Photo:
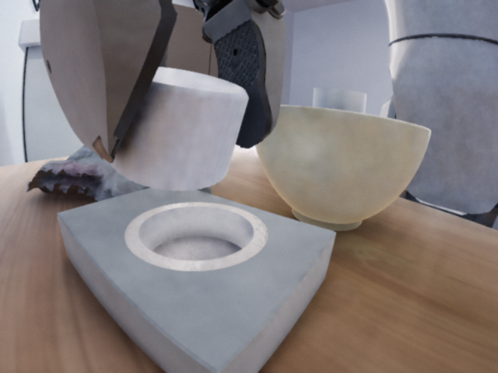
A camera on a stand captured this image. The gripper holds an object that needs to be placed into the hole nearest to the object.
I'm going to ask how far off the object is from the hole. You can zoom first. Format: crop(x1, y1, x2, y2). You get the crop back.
crop(60, 10, 370, 320)
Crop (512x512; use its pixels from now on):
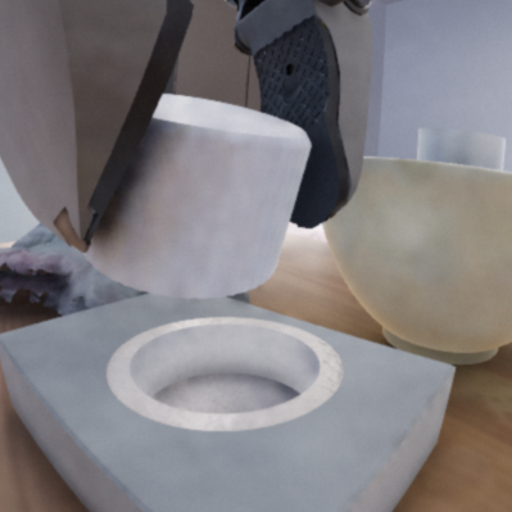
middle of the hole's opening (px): (224, 359)
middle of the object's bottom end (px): (180, 241)
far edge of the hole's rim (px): (219, 324)
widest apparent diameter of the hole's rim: 191 px
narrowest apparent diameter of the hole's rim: 90 px
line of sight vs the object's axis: 64°
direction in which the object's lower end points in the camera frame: [-0.28, 0.83, 0.48]
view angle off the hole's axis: 63°
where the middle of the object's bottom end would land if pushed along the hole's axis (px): (185, 369)
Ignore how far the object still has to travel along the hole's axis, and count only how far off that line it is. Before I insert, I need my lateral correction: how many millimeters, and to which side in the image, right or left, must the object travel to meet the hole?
8.3 mm, right
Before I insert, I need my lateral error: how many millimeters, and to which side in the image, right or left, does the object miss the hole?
8.3 mm, left
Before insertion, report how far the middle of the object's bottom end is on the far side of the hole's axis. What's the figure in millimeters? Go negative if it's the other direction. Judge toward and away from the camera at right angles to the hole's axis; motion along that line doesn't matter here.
-3.7
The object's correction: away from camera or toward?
Away from the camera.
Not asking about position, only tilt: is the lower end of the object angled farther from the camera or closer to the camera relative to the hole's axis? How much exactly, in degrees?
16° farther
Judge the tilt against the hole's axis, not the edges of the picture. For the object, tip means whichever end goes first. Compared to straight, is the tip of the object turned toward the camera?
No
